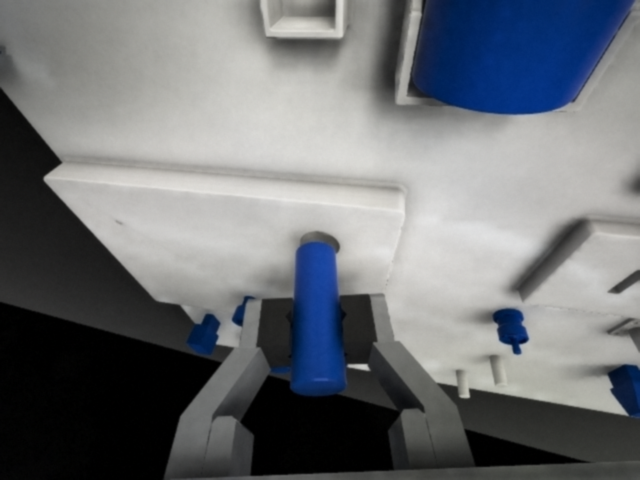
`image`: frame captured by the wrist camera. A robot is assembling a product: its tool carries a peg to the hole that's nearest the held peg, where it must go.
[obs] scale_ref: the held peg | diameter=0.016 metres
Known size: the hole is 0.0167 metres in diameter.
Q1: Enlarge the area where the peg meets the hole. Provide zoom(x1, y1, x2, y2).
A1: zoom(150, 160, 430, 440)
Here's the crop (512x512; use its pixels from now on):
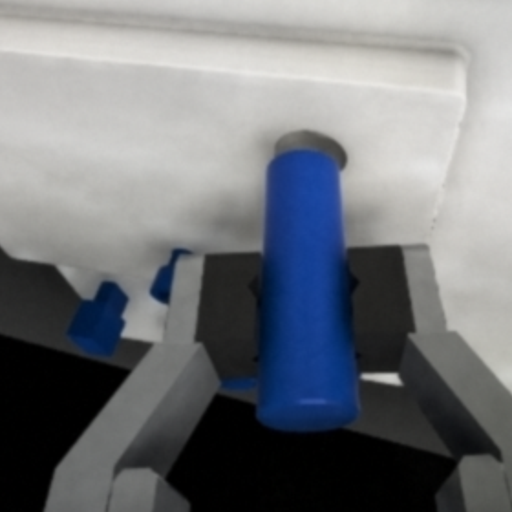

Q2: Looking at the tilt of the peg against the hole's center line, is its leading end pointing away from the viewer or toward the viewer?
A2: Away

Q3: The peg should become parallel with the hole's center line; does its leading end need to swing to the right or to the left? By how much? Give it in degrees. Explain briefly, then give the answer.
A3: Leading end at (302, 172)
30 mm back along its center line: (305, 302)
If it were straight, that would be at (271, 301)
The difference has a component of 32.9 px to the right
At about 5.57 px/mm, that's 32.9 / 5.57 = 5.9 mm
Its tail end leans asin(5.9 / 30) = 11° that way, so its leading end points to the left
So: Right, 11 degrees

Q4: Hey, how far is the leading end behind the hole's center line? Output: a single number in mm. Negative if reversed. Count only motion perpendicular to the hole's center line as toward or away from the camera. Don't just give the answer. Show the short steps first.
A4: Leading end at (302, 172), hole at (310, 156)
Gap along the axis ≈ 7.6 mm
Pushed straight in, it lands at (308, 146)
Its miss has a component of 9.0 px toward the viewer
Scale that way ≈ 2.78 px/mm
Offset = 9.0 / 2.78 = 3.2 mm
So: -3.2

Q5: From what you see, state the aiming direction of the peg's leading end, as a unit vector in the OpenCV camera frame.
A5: [-0.03, -0.74, 0.67]

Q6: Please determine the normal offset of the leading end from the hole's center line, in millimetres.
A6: 3.3 mm
